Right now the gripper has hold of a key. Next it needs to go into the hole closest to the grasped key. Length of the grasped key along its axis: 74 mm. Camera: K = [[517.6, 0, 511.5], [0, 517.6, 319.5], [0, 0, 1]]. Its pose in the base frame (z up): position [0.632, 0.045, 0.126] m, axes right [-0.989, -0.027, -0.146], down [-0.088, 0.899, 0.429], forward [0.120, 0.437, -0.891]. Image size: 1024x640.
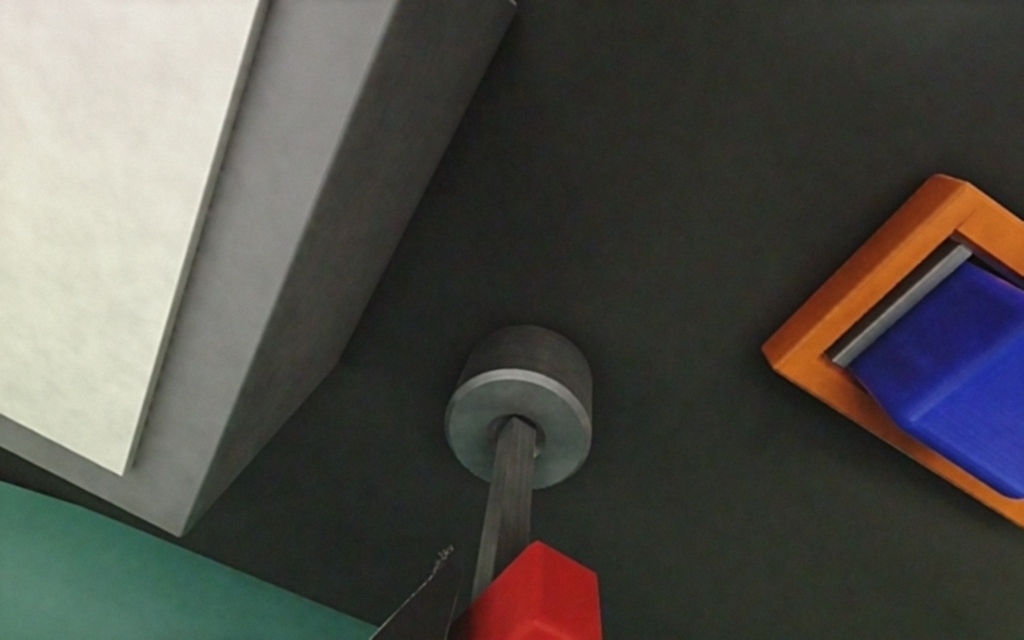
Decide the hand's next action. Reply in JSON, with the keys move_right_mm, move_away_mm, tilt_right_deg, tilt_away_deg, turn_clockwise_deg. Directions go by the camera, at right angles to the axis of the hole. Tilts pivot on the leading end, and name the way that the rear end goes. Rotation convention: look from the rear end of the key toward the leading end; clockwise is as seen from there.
{"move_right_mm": -0.2, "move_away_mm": 4.3, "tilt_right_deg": -3, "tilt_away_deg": 2, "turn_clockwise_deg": 0}
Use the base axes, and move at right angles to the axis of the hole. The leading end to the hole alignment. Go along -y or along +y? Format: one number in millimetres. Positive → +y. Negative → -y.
4.2
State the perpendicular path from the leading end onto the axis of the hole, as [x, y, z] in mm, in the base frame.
[0.8, 4.2, 0.0]
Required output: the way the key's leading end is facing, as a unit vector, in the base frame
[0.06, 0.03, -1.00]
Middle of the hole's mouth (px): [515, 437]
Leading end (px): [517, 431]
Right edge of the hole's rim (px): [543, 443]
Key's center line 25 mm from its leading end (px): [510, 493]
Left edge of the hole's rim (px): [488, 430]
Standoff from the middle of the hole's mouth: 2.4 mm
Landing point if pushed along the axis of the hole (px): [518, 426]
